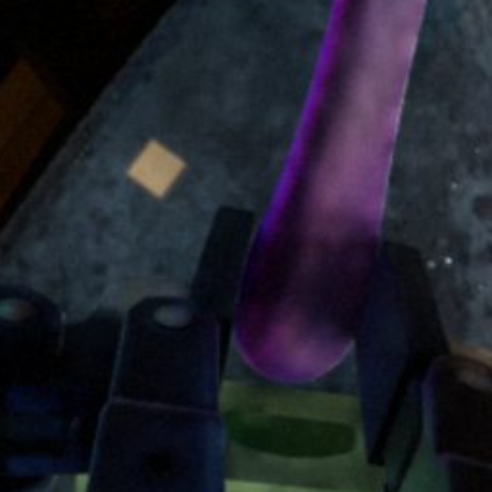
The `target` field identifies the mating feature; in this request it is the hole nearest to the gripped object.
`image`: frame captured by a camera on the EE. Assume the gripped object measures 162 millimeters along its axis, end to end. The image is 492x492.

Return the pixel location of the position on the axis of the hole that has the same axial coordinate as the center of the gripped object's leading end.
(308, 371)
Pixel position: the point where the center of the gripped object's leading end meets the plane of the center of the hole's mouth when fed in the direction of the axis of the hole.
(270, 436)
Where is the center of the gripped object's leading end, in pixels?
(286, 371)
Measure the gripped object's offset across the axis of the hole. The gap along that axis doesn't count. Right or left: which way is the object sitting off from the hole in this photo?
left
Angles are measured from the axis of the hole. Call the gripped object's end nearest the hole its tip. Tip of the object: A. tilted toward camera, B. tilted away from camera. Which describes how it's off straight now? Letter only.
B
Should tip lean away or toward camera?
toward
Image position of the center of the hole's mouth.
(290, 436)
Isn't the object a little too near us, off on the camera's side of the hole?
Yes
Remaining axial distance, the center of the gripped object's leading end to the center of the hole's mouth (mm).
17 mm
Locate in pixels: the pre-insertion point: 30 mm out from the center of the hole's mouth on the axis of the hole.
(322, 316)
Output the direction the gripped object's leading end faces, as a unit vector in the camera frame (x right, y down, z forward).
[-0.18, 0.77, 0.62]
